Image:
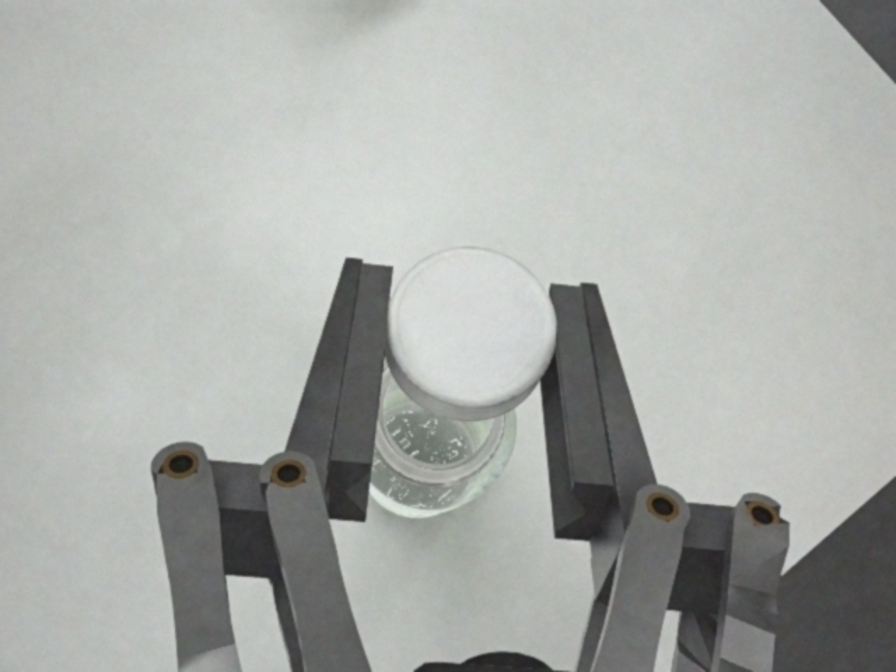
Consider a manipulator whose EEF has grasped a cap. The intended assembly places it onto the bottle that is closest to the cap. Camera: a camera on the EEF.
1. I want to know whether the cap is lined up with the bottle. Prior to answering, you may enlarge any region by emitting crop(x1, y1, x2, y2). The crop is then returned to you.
crop(250, 220, 630, 600)
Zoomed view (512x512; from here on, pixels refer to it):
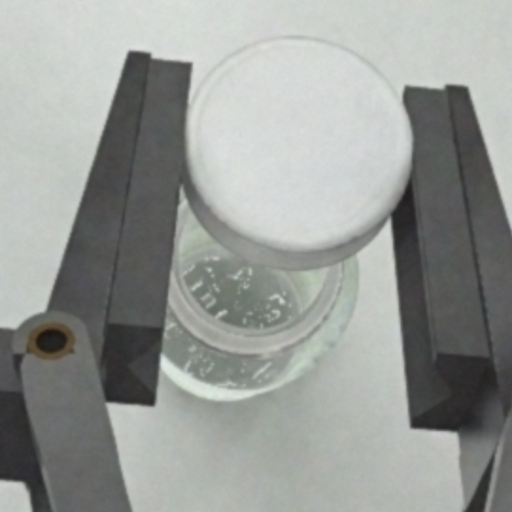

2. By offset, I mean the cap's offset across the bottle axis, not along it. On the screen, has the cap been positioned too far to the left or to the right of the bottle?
It has been positioned too far to the right.

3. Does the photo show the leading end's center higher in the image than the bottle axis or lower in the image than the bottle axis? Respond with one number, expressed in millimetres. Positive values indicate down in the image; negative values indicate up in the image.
-11.9

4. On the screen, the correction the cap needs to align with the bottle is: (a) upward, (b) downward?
(b) downward

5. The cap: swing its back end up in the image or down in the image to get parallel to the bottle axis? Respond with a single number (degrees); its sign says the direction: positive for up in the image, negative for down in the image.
-6

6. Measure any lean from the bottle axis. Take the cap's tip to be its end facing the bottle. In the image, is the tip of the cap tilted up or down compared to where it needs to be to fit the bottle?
down

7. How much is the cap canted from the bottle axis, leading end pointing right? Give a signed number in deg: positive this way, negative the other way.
-1

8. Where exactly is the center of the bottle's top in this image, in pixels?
(254, 252)

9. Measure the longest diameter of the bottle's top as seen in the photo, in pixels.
168

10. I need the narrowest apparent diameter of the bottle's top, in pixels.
164

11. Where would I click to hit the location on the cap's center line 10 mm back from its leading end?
(297, 143)

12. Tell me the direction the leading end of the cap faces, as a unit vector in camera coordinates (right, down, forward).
[-0.09, 0.33, 0.94]

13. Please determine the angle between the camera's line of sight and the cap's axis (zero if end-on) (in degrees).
20

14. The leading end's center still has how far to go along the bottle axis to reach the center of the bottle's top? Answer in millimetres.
Can't tell exactly from nearly end-on: about 13 to 36 mm. A look from the side would help.

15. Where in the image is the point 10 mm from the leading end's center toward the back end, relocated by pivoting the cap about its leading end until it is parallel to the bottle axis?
(296, 149)

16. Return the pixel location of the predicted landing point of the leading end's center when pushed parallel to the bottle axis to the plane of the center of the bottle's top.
(276, 197)
